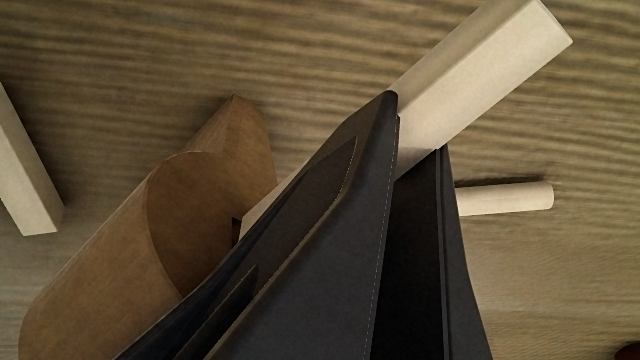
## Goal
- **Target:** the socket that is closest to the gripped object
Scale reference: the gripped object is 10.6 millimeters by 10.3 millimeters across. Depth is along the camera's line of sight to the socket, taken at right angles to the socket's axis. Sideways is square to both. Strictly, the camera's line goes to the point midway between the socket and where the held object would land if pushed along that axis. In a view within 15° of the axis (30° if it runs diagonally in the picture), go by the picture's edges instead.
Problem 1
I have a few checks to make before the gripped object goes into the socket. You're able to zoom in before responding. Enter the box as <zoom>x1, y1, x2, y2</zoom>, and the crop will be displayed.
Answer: <zoom>200, 180, 340, 320</zoom>
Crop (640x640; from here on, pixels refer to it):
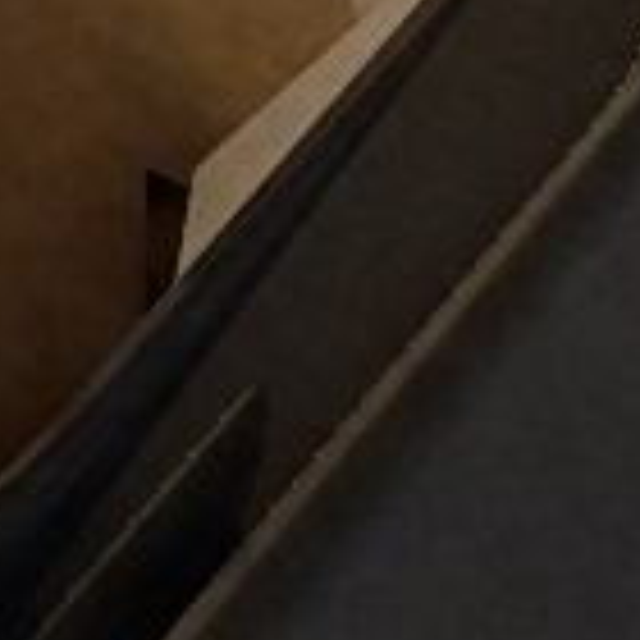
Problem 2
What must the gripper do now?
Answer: Turn the gripped object 8° anticlockwise, as seen from its rear end. Move the gripped object 1.5 mm further from the camera. Then slide it straight in.
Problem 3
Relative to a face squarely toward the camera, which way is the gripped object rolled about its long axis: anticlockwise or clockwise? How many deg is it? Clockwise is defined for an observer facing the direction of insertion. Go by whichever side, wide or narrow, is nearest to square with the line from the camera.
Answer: 28° anticlockwise
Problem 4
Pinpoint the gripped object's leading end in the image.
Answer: (269, 304)
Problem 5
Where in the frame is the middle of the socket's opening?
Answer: (248, 314)
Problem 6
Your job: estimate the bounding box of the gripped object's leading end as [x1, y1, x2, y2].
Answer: [164, 165, 364, 448]
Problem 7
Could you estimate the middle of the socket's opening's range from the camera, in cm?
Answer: 12.8 cm
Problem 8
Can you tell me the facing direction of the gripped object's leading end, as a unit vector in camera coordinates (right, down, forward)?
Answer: [-0.68, 0.58, 0.43]
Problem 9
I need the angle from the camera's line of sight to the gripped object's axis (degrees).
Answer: 56
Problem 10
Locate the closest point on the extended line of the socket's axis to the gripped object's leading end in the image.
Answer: (280, 286)
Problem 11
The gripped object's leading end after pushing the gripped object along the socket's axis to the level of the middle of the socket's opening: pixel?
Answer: (237, 332)
